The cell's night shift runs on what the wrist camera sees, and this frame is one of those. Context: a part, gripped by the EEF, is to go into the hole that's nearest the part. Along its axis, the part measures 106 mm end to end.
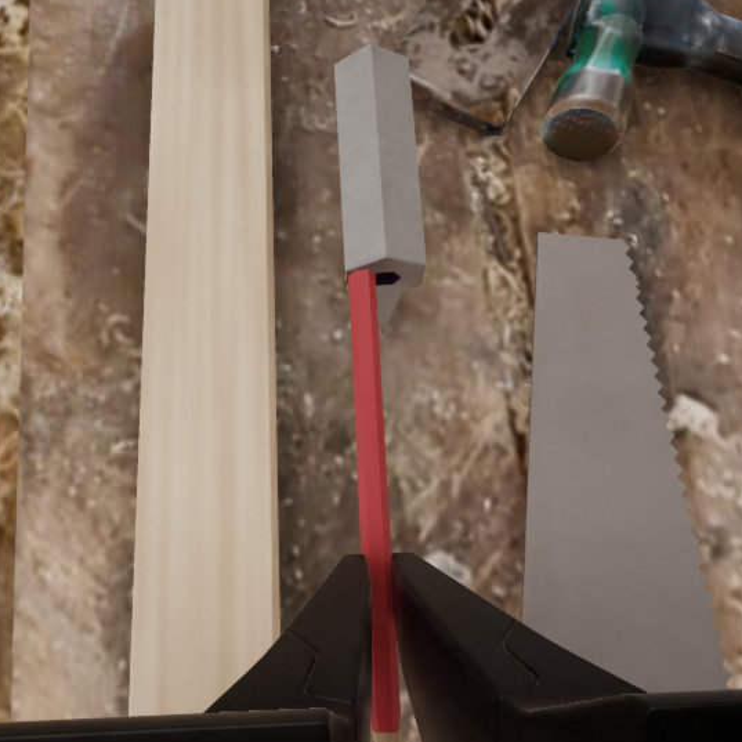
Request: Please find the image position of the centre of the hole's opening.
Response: (385, 278)
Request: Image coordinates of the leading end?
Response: (361, 275)
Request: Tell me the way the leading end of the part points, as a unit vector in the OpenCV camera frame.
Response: [-0.04, -0.97, 0.23]
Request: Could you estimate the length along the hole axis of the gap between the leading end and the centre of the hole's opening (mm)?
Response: 2.5
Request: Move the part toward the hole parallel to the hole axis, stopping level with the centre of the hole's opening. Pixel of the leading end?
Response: (361, 265)
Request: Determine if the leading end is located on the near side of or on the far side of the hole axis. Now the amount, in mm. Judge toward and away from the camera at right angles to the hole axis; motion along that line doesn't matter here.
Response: 7.9 mm to the near side
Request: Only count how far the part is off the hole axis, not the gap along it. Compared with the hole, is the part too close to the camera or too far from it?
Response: Too close
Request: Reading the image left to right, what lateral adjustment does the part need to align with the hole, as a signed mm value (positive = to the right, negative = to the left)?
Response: +5.3 mm
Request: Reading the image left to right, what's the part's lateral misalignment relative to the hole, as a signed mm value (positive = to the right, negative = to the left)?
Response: -5.3 mm
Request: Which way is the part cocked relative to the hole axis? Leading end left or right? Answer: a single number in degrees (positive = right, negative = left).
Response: 0
